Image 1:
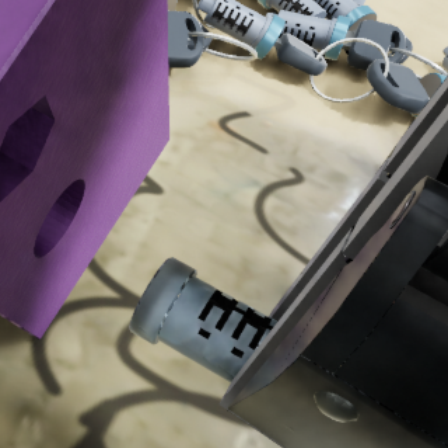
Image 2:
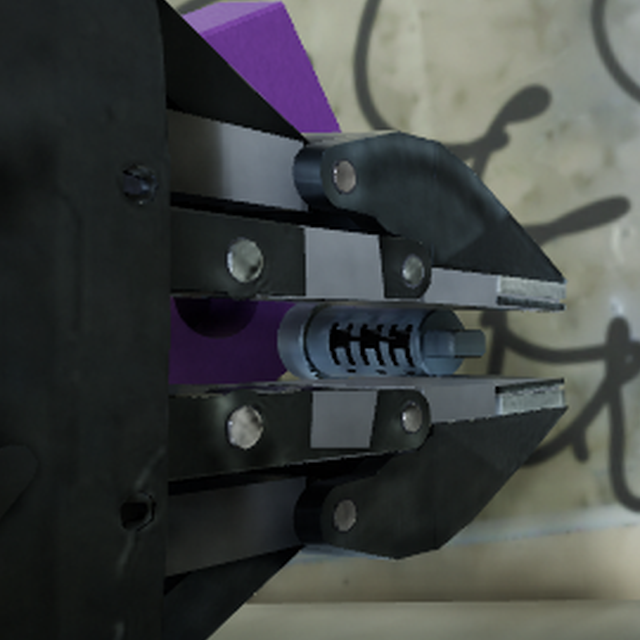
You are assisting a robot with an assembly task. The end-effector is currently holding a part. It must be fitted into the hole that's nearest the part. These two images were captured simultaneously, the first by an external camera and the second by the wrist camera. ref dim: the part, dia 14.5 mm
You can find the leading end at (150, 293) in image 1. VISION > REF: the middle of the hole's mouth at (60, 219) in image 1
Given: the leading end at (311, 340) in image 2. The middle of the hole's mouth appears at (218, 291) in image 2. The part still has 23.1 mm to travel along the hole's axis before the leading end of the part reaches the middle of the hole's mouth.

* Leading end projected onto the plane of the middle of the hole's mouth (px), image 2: (194, 337)
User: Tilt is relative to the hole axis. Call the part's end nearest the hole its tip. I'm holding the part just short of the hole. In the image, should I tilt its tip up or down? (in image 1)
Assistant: Up
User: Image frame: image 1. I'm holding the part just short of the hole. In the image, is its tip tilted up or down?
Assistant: Down
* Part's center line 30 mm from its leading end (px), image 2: (464, 343)
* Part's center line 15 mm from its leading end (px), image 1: (230, 339)
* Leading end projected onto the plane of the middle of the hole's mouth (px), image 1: (39, 226)
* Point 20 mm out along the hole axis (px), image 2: (316, 293)
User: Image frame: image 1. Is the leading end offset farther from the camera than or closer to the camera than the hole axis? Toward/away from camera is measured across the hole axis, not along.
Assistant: Closer
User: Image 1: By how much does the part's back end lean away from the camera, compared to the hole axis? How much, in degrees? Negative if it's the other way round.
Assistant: -1.4
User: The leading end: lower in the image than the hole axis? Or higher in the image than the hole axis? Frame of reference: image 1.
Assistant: Lower
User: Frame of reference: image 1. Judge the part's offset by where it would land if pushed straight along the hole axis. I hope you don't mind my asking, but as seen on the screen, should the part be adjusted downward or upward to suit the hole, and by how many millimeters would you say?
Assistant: Upward, 3 mm
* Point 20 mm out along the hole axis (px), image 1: (149, 272)
